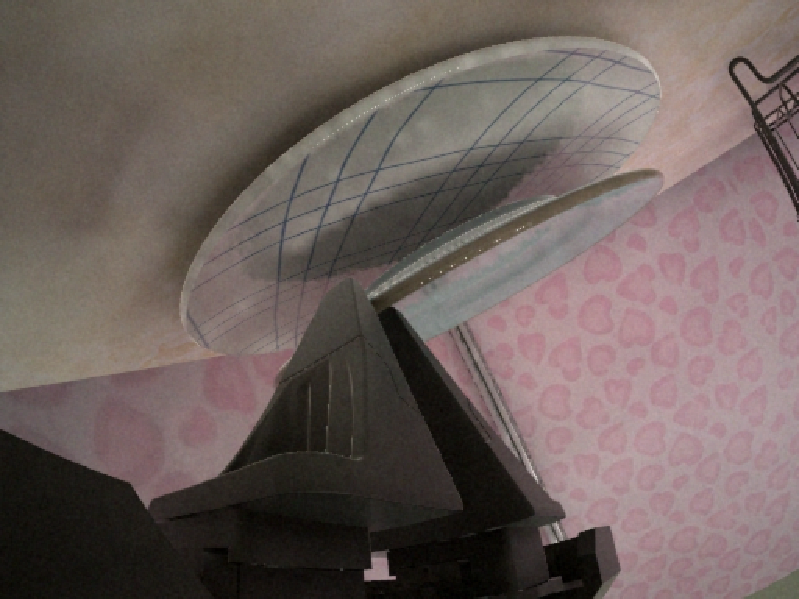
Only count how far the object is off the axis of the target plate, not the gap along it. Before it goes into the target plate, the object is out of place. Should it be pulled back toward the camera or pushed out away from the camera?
Pulled back
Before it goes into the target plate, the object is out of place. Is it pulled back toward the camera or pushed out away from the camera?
Pushed out
